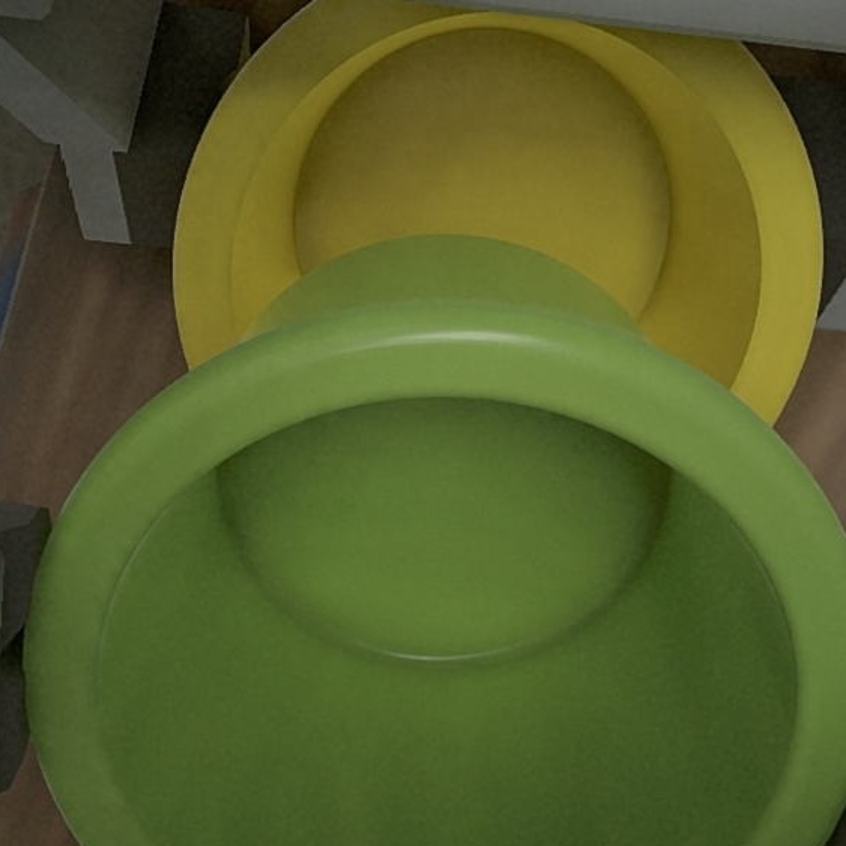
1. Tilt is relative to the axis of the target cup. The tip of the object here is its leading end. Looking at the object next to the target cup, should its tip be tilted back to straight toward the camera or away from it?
Its tip should be tilted back away from the camera.
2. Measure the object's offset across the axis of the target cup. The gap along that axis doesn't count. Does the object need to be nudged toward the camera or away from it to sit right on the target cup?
Toward it
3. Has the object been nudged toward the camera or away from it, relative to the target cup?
Away from it
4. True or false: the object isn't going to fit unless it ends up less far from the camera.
True
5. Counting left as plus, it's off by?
5.3 mm
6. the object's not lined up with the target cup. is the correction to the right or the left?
to the right
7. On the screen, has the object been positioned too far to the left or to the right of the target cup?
It has been positioned too far to the left.
